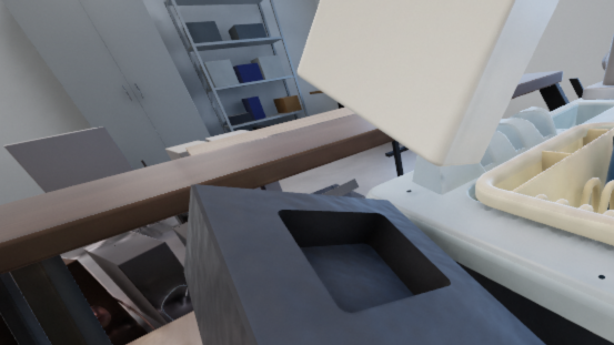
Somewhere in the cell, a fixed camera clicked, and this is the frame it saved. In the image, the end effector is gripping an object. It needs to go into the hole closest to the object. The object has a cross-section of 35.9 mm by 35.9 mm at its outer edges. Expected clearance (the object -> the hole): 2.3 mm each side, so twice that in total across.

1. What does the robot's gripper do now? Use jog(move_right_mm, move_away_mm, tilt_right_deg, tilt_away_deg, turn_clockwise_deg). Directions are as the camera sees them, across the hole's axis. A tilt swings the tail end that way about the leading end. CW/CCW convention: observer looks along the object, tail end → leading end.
jog(4.7, 0.1, -1, 2, 20)

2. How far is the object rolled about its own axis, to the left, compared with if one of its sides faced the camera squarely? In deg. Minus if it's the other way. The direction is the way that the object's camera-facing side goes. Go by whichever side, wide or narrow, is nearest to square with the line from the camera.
26
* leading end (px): [400, 128]
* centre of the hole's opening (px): [368, 248]
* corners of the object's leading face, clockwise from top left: [289, 78], [381, 105], [480, 164], [436, 169]
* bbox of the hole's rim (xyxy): [274, 209, 454, 315]
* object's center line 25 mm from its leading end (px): [454, 6]
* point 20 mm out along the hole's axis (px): [395, 188]

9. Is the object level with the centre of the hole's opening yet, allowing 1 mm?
no
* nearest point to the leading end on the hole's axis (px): [418, 136]
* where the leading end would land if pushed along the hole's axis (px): [353, 242]
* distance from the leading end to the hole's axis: 4.7 mm
